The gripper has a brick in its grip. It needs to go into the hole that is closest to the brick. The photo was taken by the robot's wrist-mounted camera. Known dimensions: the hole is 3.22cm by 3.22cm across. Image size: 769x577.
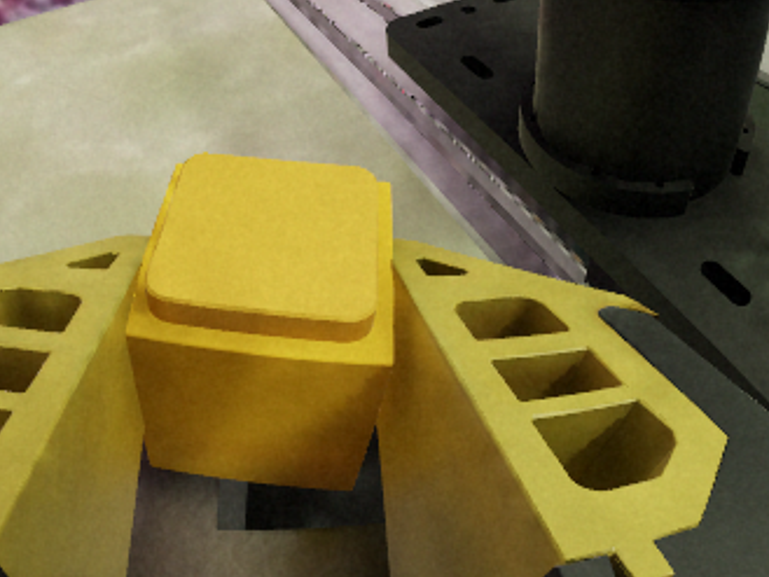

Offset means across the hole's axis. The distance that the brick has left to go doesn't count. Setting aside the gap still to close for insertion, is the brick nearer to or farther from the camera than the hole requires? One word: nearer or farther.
farther
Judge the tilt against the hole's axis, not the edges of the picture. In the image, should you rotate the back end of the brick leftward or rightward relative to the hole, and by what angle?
Leftward, 9°
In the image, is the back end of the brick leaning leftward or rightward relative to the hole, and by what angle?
Rightward, 9°
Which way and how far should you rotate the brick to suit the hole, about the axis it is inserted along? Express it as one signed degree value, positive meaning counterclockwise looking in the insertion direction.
+6°
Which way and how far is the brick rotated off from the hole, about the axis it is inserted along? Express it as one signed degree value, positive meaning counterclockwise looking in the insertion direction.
-6°
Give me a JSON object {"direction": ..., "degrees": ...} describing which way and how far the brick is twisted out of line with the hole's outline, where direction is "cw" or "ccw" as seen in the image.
{"direction": "cw", "degrees": 6}
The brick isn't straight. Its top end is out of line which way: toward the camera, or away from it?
toward
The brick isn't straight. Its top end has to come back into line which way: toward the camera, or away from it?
away
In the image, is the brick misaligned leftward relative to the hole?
Yes
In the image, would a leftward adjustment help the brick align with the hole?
No
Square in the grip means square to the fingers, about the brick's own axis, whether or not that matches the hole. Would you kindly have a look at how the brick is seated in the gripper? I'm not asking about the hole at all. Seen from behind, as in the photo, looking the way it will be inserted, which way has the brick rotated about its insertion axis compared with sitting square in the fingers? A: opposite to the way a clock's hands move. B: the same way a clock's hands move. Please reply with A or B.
B
